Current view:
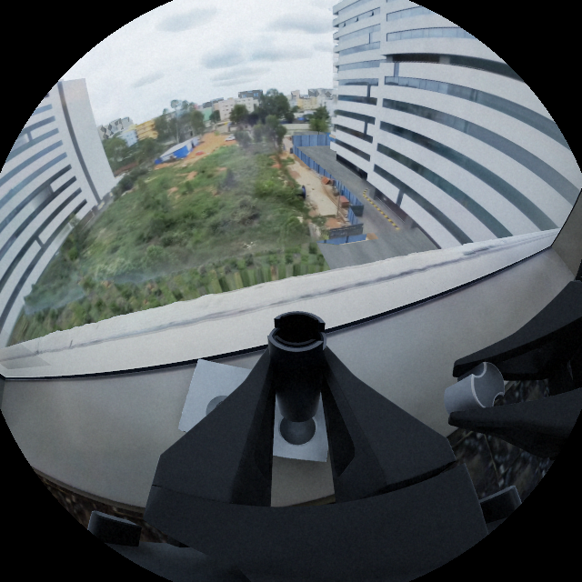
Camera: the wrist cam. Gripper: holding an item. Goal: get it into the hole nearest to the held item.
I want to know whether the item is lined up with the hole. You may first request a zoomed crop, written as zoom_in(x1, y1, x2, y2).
zoom_in(240, 300, 410, 470)
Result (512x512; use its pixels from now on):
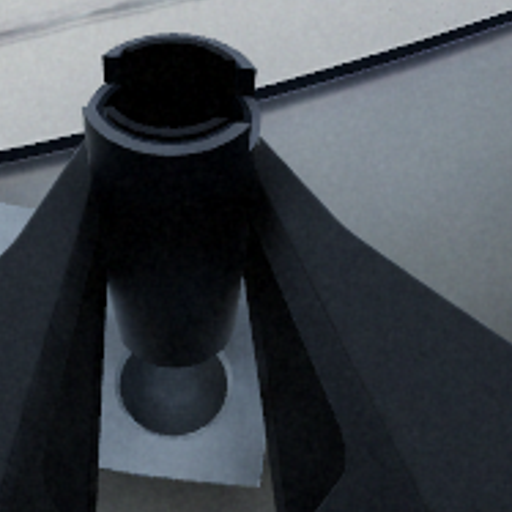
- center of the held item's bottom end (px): (175, 316)
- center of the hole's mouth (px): (173, 382)
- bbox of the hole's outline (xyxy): [114, 327, 232, 437]
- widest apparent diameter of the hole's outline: 119 px
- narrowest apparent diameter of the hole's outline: 110 px
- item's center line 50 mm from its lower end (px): (172, 144)
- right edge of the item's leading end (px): (236, 314)
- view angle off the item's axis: 28°
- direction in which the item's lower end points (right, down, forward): [0.03, 0.85, 0.52]
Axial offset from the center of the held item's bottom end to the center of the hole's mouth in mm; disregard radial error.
Unclear when looking along the axis: roughly 1 to 16 mm. A look from the side would settle it.
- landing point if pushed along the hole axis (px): (175, 325)
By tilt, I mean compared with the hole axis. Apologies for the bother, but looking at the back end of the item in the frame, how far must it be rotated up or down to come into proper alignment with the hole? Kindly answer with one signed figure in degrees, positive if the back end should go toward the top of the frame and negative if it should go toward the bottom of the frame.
-20°
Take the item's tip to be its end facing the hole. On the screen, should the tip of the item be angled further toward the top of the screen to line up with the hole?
Yes
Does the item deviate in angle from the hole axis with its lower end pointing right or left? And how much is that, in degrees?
0°
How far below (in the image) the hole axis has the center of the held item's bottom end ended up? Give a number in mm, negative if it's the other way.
-12.7
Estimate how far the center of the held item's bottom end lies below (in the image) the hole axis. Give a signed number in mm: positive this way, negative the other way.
-12.7
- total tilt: 20°
